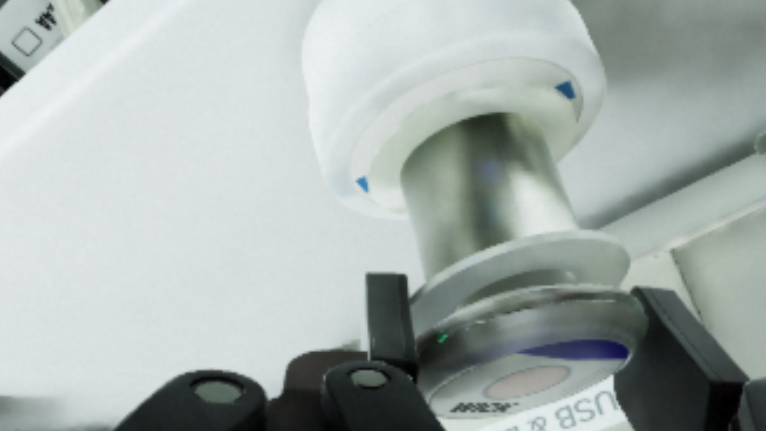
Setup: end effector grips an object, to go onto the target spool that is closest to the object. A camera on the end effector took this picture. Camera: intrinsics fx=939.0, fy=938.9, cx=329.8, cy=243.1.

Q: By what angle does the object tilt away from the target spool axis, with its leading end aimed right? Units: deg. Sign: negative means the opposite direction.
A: 0.4
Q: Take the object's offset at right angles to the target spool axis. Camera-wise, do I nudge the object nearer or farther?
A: farther
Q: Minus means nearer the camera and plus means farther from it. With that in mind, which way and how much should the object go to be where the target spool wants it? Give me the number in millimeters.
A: +6 mm
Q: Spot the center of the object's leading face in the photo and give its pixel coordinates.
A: [507, 321]
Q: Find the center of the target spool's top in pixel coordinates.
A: [516, 301]
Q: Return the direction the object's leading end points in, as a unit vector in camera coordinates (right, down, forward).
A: [-0.20, -0.87, 0.46]
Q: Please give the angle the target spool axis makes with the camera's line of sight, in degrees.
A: 69.1 degrees
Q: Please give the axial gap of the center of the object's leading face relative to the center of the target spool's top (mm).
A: 5 mm
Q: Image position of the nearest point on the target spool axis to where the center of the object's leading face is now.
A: [524, 328]
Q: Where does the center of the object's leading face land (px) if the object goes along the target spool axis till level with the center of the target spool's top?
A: [498, 294]
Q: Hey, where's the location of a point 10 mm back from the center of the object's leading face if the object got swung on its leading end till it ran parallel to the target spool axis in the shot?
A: [524, 375]
